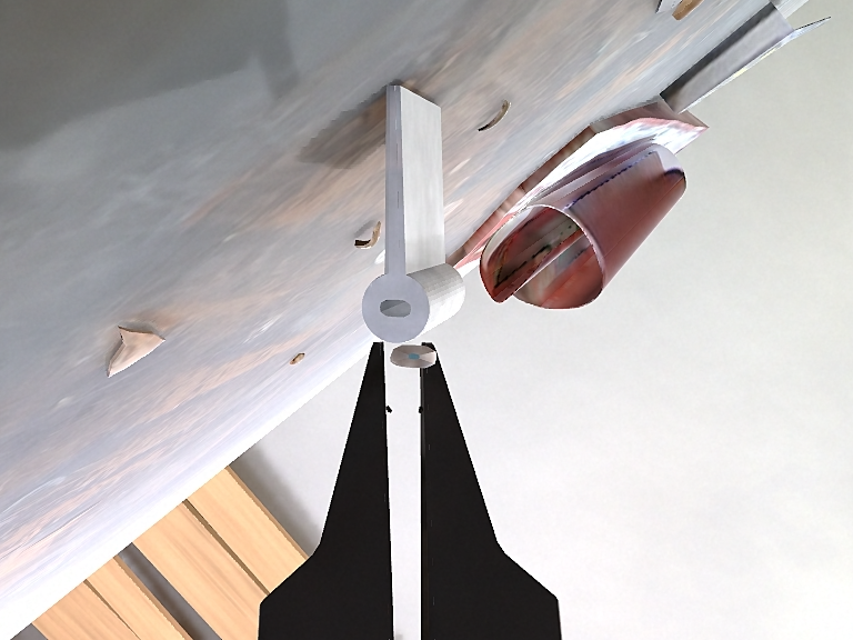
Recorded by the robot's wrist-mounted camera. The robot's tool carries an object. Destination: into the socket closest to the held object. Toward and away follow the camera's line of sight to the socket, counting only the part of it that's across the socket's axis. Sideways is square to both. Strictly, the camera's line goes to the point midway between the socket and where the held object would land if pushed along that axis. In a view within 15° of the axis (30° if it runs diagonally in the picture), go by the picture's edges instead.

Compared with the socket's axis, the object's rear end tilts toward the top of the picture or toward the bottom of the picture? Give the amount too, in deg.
up, 2°
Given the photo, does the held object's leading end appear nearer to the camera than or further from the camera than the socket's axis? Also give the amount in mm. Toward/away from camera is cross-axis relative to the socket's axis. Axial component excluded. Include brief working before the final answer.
Leading end at (405, 358), socket at (395, 308)
Gap along the axis ≈ 22.7 mm
Pushed straight in, it lands at (438, 336)
Its miss has a component of 24.6 px nearer to the camera
Scale that way ≈ 5.52 px/mm
Offset = 24.6 / 5.52 = 4.5 mm
So: nearer, 4.5 mm
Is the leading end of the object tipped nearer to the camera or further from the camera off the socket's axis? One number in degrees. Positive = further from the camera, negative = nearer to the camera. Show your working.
Leading end at (405, 358)
30 mm back along its center line: (409, 356)
If it were straight, that would be at (338, 403)
The difference has a component of 79.5 px nearer to the camera
At about 8.31 px/mm, that's 79.5 / 8.31 = 9.6 mm
Its rear end leans asin(9.6 / 30) = 19° that way, so its leading end points further from the camera
So: 19
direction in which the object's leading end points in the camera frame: [-0.04, 0.05, 1.00]
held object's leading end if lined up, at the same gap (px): (355, 325)
